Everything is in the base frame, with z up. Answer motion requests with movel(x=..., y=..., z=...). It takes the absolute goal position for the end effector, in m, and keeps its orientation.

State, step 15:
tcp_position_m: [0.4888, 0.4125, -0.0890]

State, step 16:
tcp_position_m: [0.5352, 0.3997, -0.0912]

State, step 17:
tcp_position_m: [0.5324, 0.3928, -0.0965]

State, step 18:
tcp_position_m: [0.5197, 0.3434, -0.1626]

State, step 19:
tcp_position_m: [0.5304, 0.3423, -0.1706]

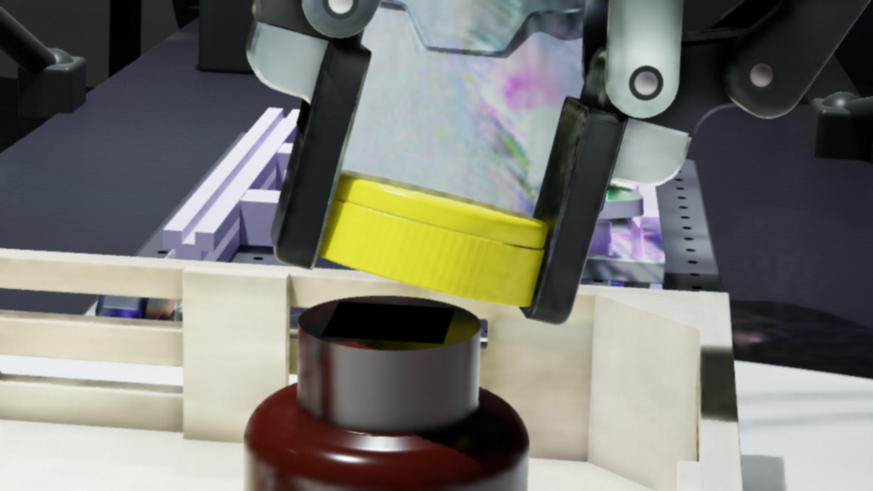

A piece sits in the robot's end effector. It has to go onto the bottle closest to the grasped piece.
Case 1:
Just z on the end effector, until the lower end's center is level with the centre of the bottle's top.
movel(x=0.5304, y=0.3423, z=-0.1796)

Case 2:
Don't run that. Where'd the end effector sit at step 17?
[0.5324, 0.3928, -0.0965]
